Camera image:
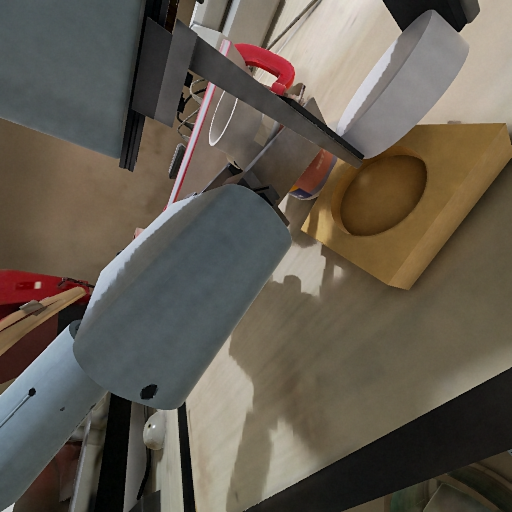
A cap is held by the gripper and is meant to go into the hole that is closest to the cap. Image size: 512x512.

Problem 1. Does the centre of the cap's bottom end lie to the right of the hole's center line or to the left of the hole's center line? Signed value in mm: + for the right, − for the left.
35.1
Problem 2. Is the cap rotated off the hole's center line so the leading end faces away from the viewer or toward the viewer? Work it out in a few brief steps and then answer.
If it were straight, the cap would be seen about 45° from end-on
It's seen about 71° from end-on
Its back end leans 71 - 45 = 26° away from the viewer, so its leading end points toward the viewer
Answer: toward
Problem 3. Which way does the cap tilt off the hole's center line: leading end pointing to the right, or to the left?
right
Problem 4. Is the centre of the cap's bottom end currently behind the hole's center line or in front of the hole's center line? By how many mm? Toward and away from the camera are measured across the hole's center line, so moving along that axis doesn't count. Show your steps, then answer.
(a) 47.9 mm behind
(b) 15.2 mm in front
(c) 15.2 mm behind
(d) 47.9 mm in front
Leading end at (402, 108), hole at (370, 192)
Gap along the axis ≈ 15.7 mm
Pushed straight in, it lands at (414, 125)
Its miss has a component of 20.8 px away from the viewer
Scale that way ≈ 1.37 px/mm
Offset = 20.8 / 1.37 = 15.2 mm
Answer: c
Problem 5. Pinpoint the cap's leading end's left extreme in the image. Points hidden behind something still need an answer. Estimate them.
(361, 156)
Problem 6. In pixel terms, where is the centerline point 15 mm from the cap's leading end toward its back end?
(380, 89)
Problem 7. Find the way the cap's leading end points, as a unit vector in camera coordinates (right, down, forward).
[0.86, 0.47, 0.18]
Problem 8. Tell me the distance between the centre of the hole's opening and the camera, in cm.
14.8 cm
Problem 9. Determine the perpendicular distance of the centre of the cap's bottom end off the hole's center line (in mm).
38.2 mm
